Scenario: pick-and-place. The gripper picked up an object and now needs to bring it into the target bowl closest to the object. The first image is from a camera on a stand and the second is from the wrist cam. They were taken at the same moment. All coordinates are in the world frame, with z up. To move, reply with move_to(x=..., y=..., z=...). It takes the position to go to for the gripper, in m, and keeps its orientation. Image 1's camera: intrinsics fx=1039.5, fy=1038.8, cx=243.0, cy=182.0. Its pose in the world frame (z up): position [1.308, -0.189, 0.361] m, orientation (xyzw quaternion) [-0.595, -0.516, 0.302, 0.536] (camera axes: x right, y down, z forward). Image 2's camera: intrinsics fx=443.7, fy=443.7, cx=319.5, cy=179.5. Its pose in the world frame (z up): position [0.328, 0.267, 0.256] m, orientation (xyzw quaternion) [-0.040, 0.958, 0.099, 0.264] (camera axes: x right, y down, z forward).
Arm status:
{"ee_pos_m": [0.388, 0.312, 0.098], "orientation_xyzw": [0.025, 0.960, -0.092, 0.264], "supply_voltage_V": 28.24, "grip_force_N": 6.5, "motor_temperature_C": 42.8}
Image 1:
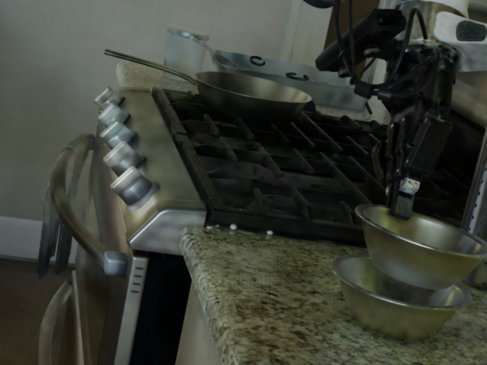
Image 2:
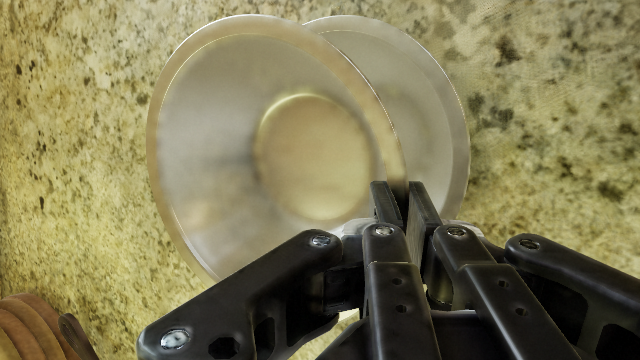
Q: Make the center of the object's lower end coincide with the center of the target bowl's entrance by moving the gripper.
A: move_to(x=0.380, y=0.309, z=0.090)

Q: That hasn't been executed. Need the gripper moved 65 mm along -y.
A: move_to(x=0.388, y=0.247, z=0.098)
